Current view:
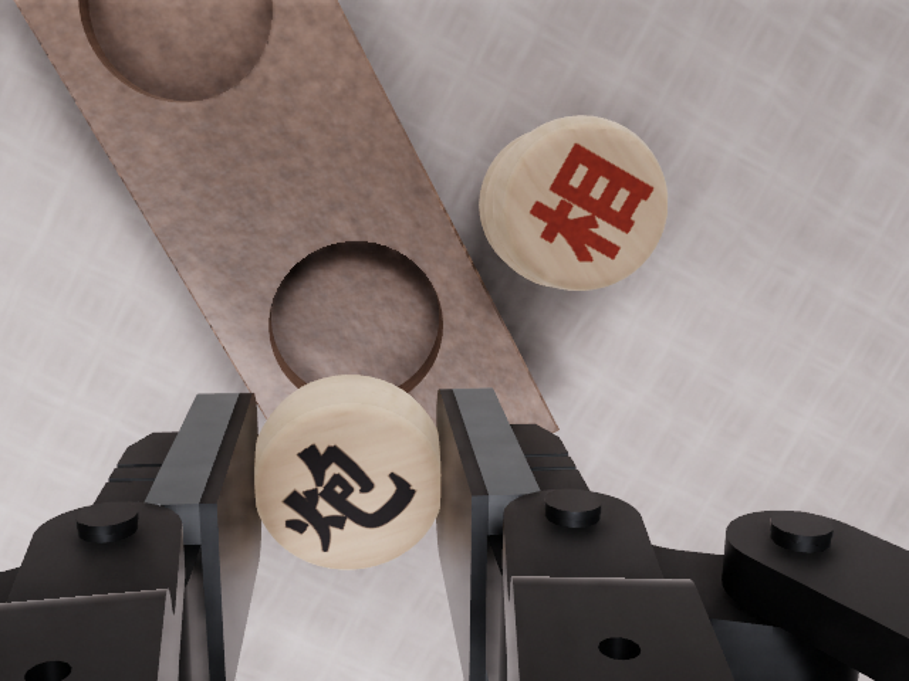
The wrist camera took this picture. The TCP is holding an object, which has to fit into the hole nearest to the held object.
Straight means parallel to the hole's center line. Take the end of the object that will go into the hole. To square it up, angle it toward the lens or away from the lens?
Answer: Away from the lens

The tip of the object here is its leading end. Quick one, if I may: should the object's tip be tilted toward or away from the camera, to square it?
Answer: Away

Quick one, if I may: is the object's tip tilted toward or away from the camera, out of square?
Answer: Toward

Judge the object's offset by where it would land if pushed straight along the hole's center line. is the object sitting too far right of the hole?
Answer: no

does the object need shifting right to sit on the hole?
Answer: yes

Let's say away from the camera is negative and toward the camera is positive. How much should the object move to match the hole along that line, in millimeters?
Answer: +10.1 mm

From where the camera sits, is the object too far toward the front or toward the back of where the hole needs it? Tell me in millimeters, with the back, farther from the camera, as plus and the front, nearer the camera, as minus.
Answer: +10.1 mm
